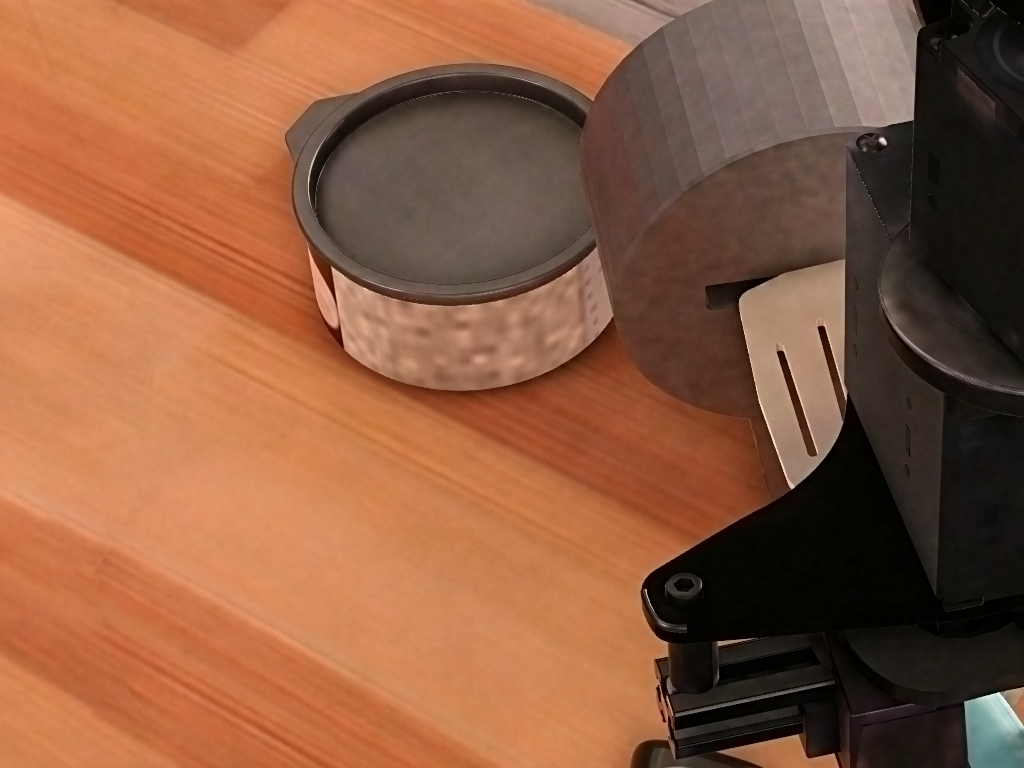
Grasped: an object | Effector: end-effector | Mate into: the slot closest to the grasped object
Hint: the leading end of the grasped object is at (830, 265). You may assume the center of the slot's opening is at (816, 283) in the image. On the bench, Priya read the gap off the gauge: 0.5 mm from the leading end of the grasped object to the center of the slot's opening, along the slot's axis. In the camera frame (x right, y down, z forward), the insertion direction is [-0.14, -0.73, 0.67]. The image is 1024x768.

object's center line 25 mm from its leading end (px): (863, 374)
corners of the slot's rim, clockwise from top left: (705, 286), (928, 253), (926, 280), (705, 312)
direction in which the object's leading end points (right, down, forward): [-0.15, -0.75, 0.65]
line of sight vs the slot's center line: 47 degrees
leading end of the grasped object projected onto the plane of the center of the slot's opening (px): (829, 263)
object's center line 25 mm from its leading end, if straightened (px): (863, 371)

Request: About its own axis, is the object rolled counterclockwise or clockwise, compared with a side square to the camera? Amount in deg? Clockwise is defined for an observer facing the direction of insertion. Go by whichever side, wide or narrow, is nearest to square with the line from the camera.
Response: 8 degrees clockwise

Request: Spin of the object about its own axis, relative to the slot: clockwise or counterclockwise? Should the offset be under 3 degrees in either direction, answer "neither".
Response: counterclockwise

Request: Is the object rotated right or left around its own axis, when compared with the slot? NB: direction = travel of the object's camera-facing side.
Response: left

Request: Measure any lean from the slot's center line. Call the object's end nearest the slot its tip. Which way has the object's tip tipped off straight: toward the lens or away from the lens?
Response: Toward the lens, by 2°.

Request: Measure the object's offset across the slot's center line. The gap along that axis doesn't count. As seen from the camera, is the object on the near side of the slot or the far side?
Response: near
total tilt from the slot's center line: 2 degrees
